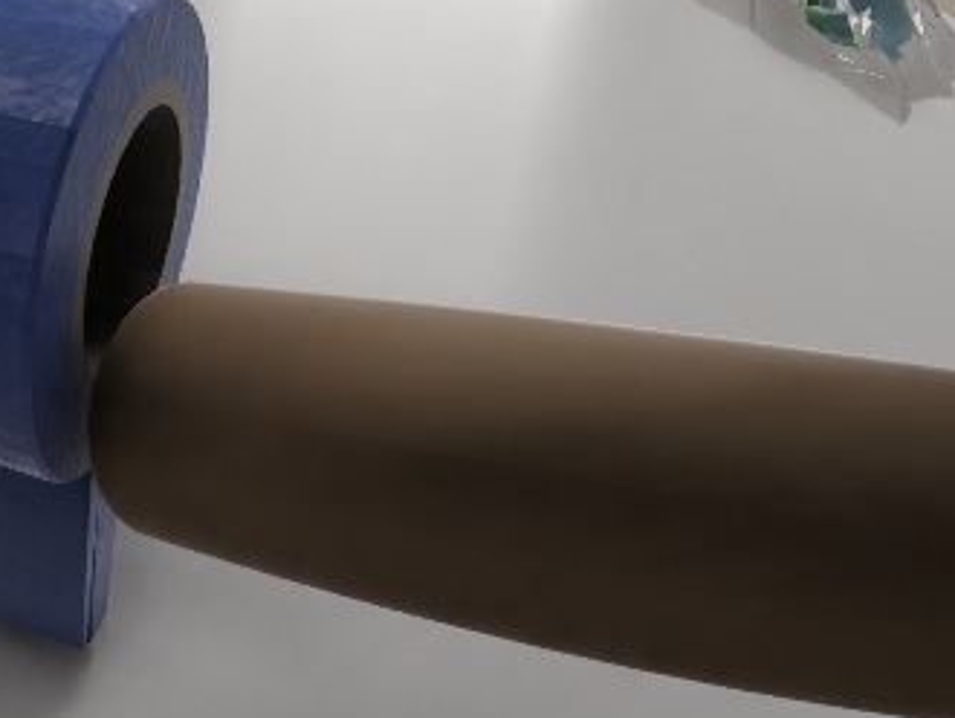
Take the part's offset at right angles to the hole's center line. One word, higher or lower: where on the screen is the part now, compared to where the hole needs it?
lower
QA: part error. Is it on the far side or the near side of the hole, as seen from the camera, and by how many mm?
Far side, 6 mm
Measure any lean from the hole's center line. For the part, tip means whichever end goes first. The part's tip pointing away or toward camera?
away
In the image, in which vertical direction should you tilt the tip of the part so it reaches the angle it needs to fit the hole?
Up
